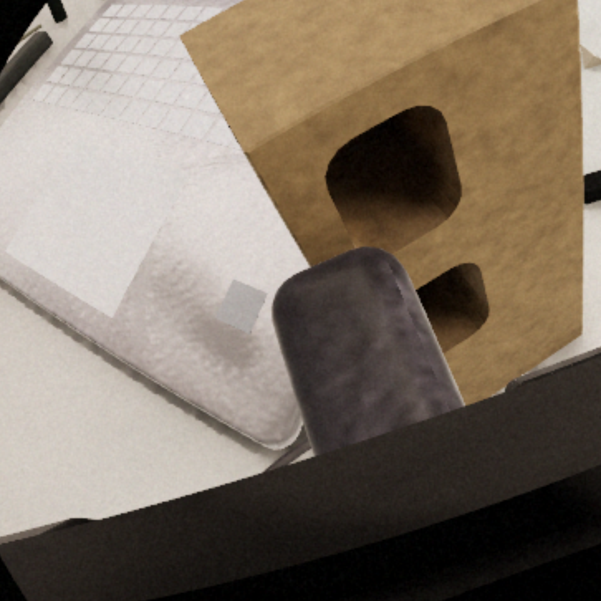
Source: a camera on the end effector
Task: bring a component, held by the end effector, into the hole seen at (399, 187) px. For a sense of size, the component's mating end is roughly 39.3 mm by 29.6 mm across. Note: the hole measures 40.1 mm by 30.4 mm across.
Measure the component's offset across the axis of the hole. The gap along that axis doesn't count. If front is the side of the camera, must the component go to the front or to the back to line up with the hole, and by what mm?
To the front, 4 mm.

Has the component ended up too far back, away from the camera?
Yes

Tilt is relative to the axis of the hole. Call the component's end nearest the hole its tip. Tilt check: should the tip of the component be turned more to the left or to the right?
left

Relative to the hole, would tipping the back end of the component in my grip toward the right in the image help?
Yes

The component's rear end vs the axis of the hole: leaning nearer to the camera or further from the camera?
further

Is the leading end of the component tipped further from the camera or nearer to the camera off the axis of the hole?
nearer

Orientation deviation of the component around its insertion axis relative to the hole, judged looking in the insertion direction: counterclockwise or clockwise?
counterclockwise

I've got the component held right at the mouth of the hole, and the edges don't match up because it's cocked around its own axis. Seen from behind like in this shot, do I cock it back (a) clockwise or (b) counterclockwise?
a

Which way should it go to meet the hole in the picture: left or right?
Right

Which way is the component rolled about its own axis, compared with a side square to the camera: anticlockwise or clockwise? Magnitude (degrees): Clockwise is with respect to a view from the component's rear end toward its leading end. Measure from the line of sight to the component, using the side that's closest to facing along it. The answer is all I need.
7 degrees anticlockwise
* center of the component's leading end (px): (342, 287)
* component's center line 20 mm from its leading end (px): (371, 365)
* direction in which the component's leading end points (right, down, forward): [-0.37, -0.82, 0.44]
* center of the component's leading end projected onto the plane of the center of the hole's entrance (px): (322, 256)
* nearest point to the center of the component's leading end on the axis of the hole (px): (422, 215)
